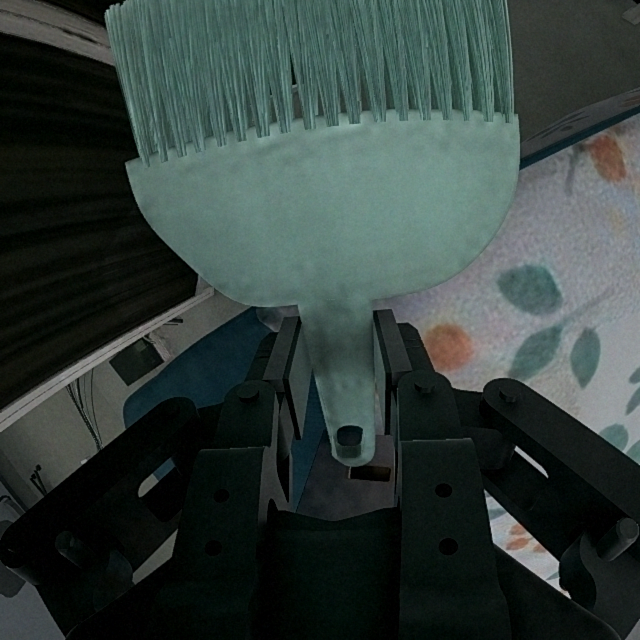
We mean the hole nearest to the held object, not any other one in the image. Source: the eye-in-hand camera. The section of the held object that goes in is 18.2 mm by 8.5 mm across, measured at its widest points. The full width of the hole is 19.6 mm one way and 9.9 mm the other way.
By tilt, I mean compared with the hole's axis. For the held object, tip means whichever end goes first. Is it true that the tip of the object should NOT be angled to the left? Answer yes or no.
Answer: no
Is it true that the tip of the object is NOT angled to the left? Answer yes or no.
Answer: yes
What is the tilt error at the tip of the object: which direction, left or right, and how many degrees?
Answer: Right, 5.2°
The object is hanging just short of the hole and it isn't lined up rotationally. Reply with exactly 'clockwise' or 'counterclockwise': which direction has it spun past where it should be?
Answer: counterclockwise
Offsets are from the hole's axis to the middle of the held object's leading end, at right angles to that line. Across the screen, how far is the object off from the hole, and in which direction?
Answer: 7.1 mm to the left
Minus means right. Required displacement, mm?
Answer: -7.1 mm
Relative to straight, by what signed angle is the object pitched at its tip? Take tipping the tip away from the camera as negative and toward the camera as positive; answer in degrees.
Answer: -8.8°
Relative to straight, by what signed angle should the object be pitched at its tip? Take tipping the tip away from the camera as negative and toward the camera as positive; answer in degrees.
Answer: +8.8°
